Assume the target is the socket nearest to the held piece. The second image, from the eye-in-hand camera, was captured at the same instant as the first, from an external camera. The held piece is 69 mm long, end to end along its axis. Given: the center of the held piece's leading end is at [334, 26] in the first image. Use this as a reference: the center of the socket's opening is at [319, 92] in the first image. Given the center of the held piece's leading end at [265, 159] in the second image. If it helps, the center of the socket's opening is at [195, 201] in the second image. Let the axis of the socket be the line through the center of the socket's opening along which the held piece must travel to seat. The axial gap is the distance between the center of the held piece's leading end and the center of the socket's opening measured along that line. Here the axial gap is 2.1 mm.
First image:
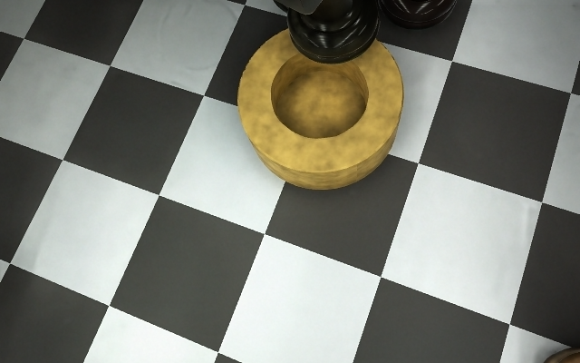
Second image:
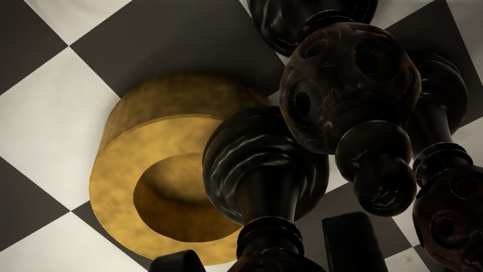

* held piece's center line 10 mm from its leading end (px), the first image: [330, 6]
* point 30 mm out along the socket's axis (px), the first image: [312, 39]
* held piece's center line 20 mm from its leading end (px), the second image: [270, 218]
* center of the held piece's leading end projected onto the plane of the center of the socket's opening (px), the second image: [264, 153]
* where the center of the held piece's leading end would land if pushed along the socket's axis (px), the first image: [334, 30]
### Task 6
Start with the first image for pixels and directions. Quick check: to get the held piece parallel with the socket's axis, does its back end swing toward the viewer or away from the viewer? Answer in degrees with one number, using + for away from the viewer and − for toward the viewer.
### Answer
-3
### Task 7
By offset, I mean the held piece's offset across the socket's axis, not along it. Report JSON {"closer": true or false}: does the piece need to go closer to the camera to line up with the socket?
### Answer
{"closer": true}
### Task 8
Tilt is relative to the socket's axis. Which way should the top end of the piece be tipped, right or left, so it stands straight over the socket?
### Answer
It should be tipped right.
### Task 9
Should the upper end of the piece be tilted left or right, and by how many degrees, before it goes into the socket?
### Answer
Right, 5 degrees
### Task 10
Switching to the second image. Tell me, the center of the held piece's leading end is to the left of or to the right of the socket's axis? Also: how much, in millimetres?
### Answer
17 mm right
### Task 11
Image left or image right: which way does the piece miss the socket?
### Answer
Image right
